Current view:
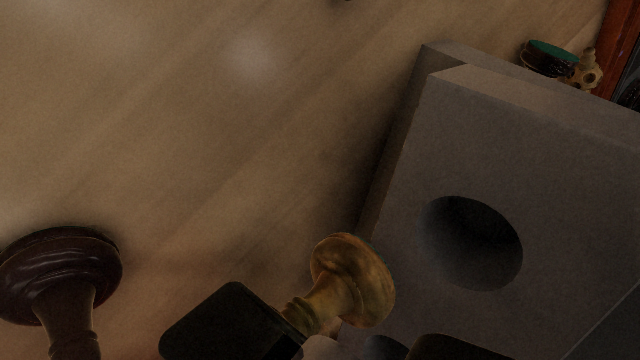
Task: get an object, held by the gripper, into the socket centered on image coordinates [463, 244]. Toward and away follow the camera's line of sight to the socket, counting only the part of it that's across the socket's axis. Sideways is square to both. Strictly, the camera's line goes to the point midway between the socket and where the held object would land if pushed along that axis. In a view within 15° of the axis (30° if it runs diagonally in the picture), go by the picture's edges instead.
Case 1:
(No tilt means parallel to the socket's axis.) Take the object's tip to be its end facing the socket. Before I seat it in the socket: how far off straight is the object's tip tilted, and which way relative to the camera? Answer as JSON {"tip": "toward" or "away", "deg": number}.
{"tip": "toward", "deg": 4}
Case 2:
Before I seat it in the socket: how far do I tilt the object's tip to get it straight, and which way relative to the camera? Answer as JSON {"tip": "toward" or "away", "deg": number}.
{"tip": "away", "deg": 4}
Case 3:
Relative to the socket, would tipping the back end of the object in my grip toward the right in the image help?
Yes
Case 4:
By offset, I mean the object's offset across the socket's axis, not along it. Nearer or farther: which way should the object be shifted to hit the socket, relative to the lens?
Nearer
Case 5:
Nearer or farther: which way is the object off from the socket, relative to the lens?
Farther
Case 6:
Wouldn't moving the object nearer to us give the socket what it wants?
Yes
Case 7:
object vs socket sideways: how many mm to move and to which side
18.9 mm, right
